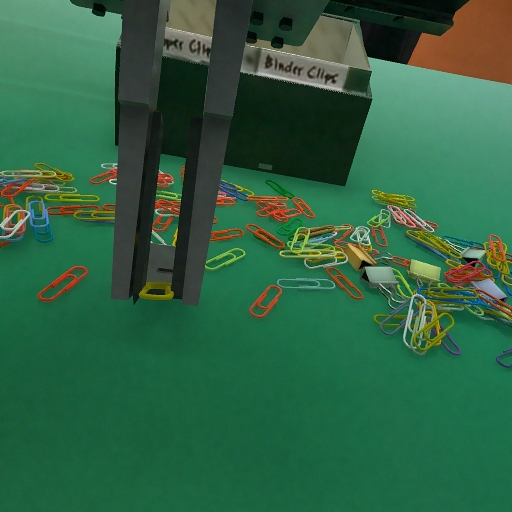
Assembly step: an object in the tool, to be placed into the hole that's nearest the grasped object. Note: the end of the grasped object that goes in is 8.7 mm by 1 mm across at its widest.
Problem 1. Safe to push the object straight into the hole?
No. Roll the object 3° clockwise, as seen from its back end. Shift the object 0.8 mm right and 1.9 mm up in the image. Then push it straight in.

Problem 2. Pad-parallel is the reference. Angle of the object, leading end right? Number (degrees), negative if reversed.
0

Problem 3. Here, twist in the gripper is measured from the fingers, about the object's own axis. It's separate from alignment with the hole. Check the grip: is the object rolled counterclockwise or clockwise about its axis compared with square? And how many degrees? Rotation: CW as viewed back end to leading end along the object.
counterclockwise, 2°
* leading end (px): (161, 283)
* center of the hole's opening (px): (169, 271)
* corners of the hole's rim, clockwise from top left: (156, 267), (182, 270), (181, 275), (156, 272)
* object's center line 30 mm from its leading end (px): (153, 296)
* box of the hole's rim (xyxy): [156, 267, 182, 275]
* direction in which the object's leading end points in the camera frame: [-0.14, -0.03, 0.99]

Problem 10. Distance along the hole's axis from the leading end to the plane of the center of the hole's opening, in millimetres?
Hard to tell from nearly end-on: probably 21 to 39 mm. A side view would help.
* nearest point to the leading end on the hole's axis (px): (164, 277)
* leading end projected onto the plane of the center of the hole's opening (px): (167, 276)
